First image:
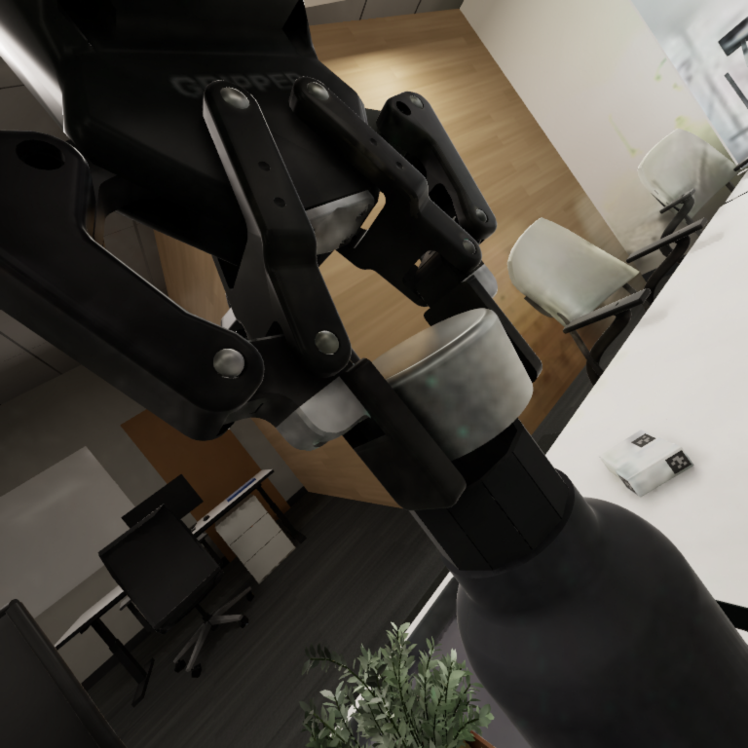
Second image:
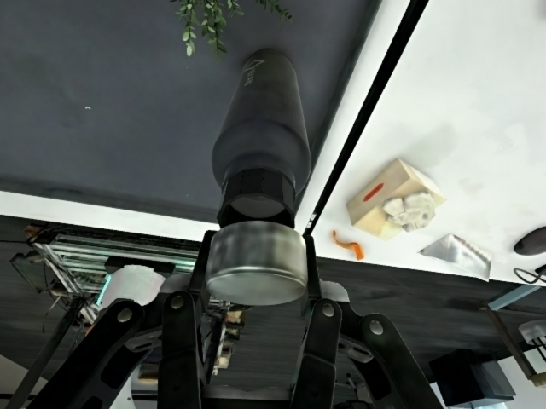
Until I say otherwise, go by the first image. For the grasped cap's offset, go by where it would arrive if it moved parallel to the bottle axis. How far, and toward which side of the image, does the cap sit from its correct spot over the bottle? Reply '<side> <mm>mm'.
right 5.1mm

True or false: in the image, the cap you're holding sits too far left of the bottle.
False

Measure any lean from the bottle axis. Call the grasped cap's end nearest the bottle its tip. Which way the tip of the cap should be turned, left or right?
It should be turned to the right.

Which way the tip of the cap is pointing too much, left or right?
It points too much to the left.

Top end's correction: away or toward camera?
away

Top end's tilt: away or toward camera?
toward

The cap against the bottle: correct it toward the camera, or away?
away
